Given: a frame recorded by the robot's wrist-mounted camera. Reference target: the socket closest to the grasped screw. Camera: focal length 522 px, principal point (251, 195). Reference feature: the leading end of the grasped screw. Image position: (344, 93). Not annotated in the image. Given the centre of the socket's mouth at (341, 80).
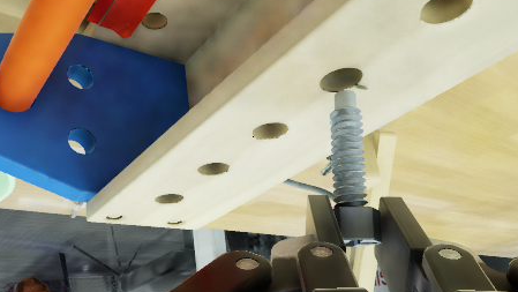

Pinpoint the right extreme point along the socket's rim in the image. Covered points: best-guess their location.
(363, 74)
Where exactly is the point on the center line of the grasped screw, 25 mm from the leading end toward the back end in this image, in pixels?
(348, 164)
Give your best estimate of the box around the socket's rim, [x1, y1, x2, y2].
[320, 68, 362, 91]
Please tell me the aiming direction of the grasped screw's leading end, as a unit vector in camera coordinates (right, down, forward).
[-0.01, -0.97, 0.22]
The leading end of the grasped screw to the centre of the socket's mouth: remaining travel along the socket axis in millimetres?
3.4 mm
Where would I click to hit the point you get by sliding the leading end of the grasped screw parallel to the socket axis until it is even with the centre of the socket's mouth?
(342, 85)
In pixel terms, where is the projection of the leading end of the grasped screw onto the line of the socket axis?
(343, 89)
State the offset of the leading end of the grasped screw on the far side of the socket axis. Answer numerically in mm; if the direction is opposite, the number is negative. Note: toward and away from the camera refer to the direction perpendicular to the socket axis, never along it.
3.4
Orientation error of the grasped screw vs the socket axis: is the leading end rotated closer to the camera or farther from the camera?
closer
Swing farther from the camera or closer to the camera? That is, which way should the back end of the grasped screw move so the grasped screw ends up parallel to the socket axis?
closer
